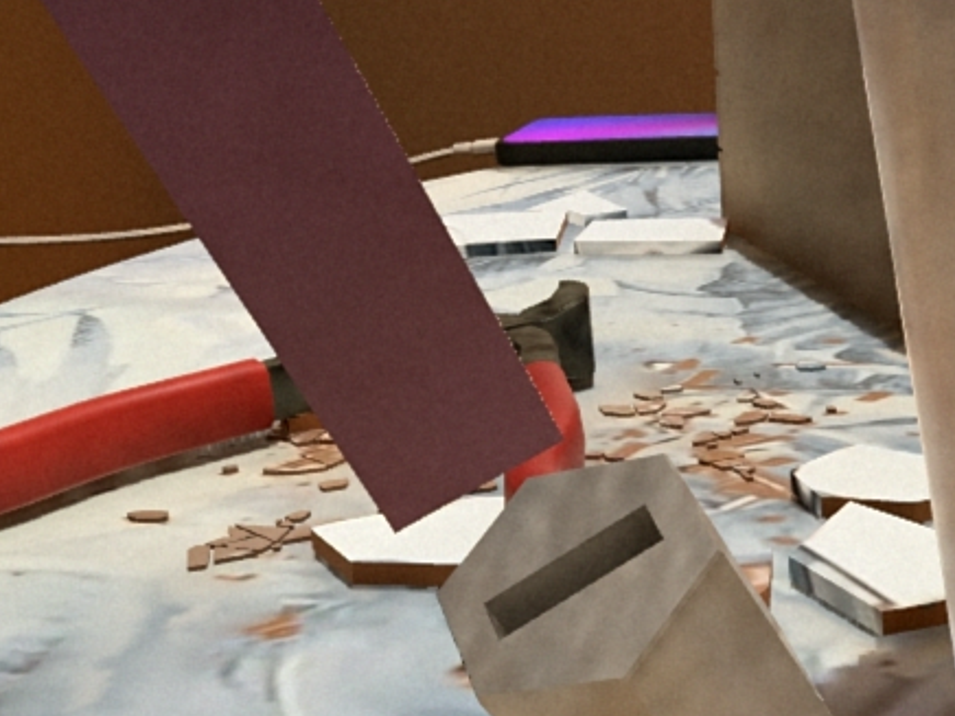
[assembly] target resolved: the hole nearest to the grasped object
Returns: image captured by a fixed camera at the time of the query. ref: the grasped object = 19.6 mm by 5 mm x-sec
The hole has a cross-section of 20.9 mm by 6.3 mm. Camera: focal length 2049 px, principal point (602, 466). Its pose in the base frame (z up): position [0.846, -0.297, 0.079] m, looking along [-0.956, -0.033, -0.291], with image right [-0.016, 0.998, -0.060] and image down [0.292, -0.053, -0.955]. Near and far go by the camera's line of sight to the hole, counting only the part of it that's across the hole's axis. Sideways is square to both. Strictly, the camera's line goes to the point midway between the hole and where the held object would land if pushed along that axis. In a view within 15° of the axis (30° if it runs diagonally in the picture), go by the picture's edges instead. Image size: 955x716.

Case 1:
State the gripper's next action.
Tilt the grasped object's back end 5° left and 2° to the near side, pivoting on its leading end. Move the grasped object 2.0 mm right and 1.0 mm to the far side. Then slide it straight in.

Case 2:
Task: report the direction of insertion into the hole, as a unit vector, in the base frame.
[-0.46, 0.37, -0.81]

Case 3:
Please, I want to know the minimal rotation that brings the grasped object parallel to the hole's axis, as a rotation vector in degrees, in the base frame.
[4, 4, 0]

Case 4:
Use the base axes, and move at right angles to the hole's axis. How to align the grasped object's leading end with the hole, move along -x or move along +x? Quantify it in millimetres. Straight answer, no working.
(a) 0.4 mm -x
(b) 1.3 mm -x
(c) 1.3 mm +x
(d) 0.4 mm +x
b

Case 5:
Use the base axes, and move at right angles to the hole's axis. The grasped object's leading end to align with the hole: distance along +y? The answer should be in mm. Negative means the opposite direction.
1.2

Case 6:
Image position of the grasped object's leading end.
(473, 473)

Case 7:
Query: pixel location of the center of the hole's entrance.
(572, 571)

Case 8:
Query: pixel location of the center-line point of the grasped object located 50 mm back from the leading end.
(233, 78)

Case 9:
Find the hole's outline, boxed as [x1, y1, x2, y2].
[483, 503, 664, 641]

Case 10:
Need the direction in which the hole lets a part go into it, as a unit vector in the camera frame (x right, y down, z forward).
[0.43, 0.61, 0.66]

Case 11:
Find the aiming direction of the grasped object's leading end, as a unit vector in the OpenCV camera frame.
[0.38, 0.68, 0.62]

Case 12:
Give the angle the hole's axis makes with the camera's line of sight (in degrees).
47°

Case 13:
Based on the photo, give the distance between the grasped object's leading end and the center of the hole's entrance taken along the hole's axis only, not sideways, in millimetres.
20.3 mm

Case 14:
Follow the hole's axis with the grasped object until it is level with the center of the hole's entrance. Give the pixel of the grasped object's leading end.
(561, 588)

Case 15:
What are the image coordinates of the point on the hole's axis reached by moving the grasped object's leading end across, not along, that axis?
(485, 456)
